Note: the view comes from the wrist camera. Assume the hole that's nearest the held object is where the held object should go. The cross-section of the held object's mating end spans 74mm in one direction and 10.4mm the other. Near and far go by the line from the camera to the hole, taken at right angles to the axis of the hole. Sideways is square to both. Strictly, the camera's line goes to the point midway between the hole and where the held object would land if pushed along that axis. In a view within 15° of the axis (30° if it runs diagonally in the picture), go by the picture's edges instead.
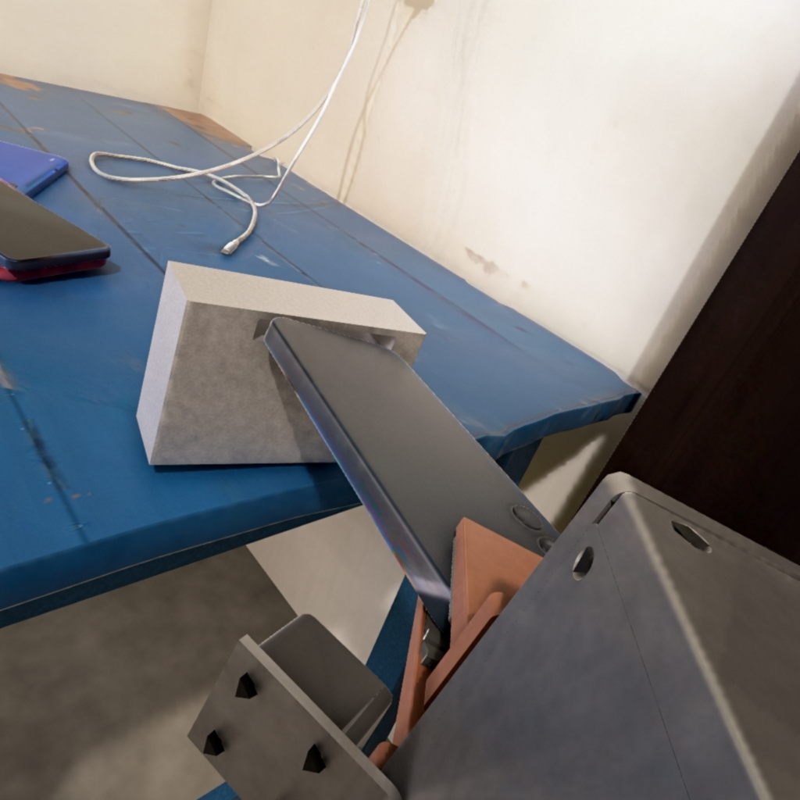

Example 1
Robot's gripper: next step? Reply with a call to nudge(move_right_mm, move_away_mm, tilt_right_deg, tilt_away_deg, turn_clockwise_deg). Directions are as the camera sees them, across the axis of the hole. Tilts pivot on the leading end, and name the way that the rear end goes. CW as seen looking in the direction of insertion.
nudge(0.0, 0.4, 0, 0, -8)
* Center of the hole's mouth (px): (329,338)
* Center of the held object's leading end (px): (330,340)
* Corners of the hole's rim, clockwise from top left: (258,318), (396,336), (388,355), (252,340)
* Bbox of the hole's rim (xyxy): [252, 318, 396, 355]
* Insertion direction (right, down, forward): [-0.46, -0.56, 0.69]
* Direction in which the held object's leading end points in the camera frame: [-0.46, -0.56, 0.69]
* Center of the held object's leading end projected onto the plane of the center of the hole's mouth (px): (328,337)
